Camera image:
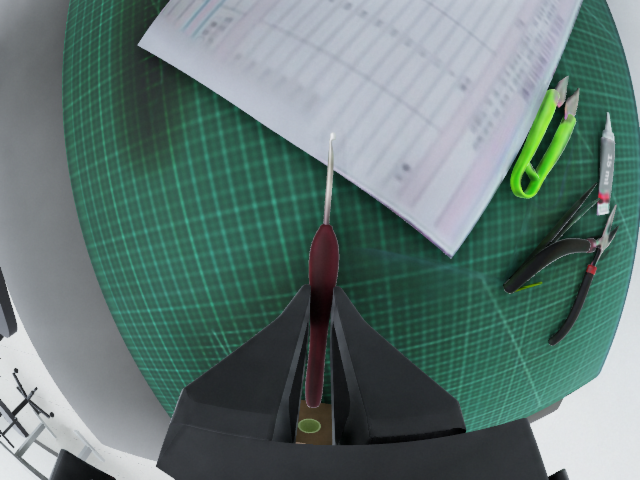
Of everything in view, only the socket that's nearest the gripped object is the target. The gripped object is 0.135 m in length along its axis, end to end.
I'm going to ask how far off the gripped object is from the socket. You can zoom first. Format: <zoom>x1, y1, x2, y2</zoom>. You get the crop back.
<zoom>240, 350, 360, 470</zoom>
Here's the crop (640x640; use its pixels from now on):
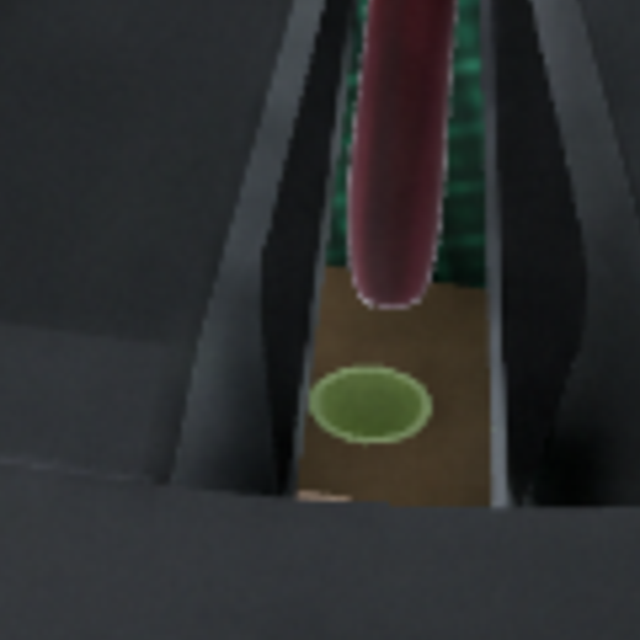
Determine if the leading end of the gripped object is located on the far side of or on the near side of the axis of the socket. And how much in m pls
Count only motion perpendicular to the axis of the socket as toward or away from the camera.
Near side, 0.0069 m
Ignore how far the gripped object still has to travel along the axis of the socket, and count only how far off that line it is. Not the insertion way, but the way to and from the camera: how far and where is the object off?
6.9 mm too close to the camera
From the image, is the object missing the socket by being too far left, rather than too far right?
No
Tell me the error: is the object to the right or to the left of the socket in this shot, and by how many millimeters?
To the right, 1.5 millimeters
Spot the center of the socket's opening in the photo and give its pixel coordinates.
[370, 404]
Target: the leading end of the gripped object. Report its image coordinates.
[389, 297]
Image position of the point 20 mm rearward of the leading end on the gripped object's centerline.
[399, 166]
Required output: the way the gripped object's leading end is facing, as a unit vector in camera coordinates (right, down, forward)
[-0.06, 0.96, 0.26]
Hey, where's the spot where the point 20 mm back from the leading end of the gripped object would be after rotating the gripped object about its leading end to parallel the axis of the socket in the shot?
[396, 166]
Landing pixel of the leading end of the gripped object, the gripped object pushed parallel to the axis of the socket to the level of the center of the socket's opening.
[380, 449]
